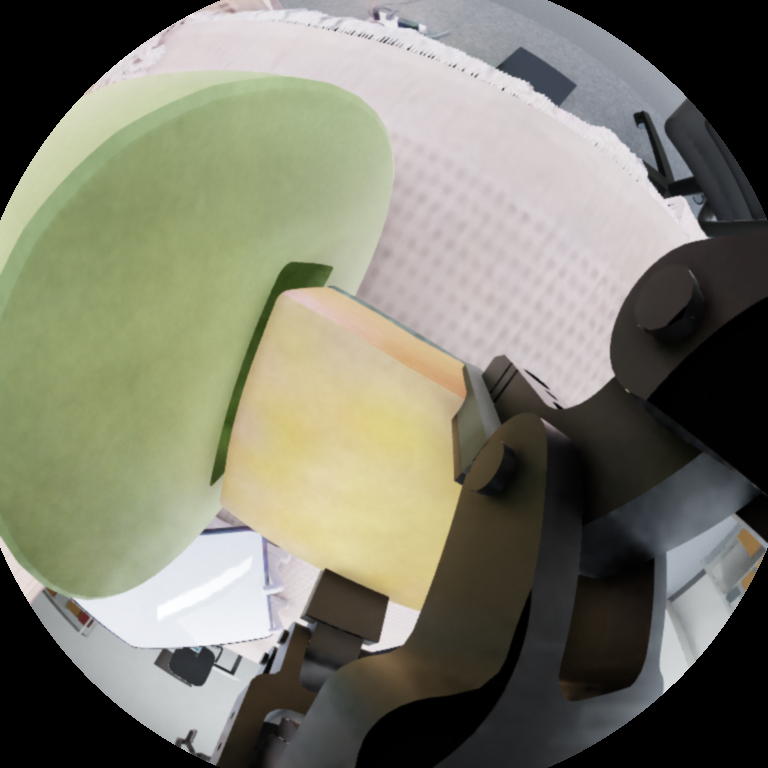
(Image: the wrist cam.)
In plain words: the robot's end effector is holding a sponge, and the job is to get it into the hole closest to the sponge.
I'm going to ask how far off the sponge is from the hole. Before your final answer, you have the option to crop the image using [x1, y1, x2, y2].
[130, 250, 560, 680]
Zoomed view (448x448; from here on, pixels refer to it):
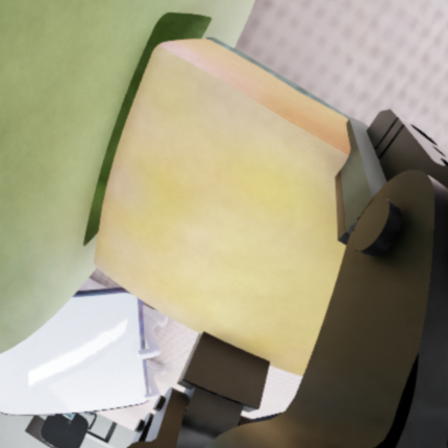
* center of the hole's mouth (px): [135, 139]
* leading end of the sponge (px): [136, 159]
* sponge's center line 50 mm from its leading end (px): [300, 258]
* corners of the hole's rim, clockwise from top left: [161, 11], [213, 16], [129, 200], [81, 250]
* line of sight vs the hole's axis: 73°
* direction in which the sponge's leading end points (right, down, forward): [-0.86, -0.52, 0.00]
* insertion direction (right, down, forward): [-0.85, -0.53, -0.07]
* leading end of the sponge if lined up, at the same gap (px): [145, 146]
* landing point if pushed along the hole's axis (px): [127, 153]

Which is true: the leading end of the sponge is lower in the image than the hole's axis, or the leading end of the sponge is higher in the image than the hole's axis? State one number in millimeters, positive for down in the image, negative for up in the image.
4

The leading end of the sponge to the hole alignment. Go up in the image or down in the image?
up

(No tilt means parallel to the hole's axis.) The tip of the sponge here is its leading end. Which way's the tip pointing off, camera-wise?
Away from the camera.

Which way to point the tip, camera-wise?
Toward the camera.
